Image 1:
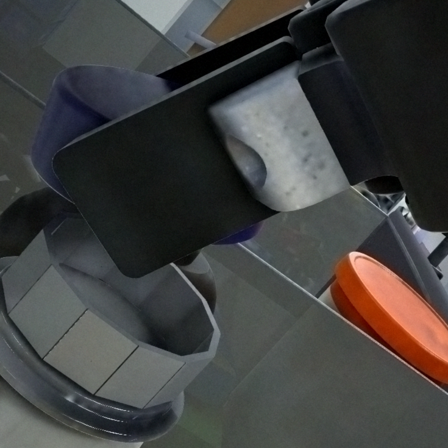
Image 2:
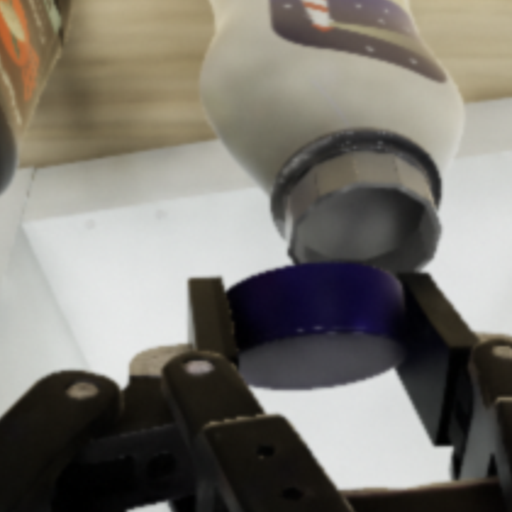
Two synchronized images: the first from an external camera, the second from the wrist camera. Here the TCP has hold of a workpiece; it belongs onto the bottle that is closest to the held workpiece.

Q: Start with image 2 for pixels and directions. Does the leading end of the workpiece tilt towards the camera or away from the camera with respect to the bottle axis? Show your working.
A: If it were straight, the workpiece would be seen about 48° from end-on
It's seen about 68° from end-on
Its rear end leans 68 - 48 = 20° away from the camera, so its leading end points towards the camera
Answer: Towards

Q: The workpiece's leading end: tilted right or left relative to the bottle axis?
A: Right

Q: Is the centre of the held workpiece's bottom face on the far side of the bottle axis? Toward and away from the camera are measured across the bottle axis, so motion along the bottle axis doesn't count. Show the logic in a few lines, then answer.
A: Image 2: leading end at (309,302), bottle at (365,242)
Image 1: leading end at (152,186), bottle at (138,284)
Let g be the gap along the axis, d the offset away from image 2's camera, and s the offset to the right in image 2
s ≈ -14.0 mm
In image 2 it looks 10.0 mm out along the axis: 0.7 g + 0.71 d + 0.04 s = 10.0
In image 1 it looks 14.3 mm out along the axis: 0.91 g - 0.15 d - 0.39 s = 14.3
Solving: g = 10.5 mm, d = 4.6 mm
Answer: Yes
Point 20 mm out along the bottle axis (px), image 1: (216,196)
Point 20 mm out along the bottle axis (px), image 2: (379,310)
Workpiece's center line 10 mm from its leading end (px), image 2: (314,345)
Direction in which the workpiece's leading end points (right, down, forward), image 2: [-0.03, -0.87, 0.48]
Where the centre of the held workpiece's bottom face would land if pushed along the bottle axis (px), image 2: (305,267)
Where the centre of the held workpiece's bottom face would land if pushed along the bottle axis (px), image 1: (115,229)

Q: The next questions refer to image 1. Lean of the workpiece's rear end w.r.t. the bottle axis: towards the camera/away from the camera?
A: Towards

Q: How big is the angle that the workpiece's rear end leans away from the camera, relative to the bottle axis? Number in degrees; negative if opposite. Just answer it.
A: -5
